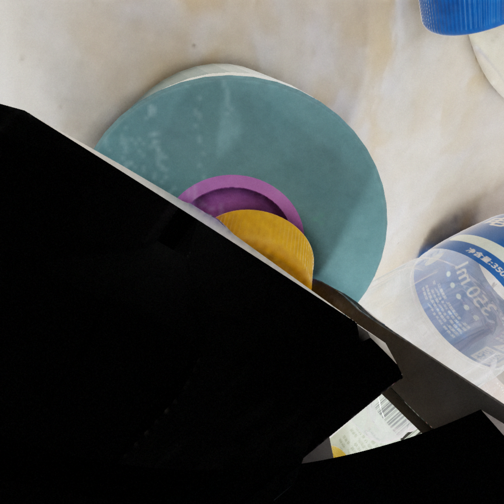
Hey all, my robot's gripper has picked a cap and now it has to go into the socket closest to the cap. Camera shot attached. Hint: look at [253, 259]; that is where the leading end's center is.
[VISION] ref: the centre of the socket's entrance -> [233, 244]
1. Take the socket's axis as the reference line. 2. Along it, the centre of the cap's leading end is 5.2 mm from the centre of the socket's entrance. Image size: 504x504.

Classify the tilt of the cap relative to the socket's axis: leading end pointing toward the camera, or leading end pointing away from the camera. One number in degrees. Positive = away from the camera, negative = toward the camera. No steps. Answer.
-13
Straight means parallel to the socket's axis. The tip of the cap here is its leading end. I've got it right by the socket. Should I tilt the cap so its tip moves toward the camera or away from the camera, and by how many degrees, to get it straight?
Tip away from the camera, 13°
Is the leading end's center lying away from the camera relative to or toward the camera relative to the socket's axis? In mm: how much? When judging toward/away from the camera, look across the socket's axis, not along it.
away, 2 mm
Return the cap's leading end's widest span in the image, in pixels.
120 px
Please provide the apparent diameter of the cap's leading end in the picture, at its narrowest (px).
90 px
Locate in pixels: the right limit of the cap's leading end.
[313, 265]
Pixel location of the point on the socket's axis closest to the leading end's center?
[232, 253]
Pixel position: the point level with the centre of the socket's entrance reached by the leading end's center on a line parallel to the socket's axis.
[252, 250]
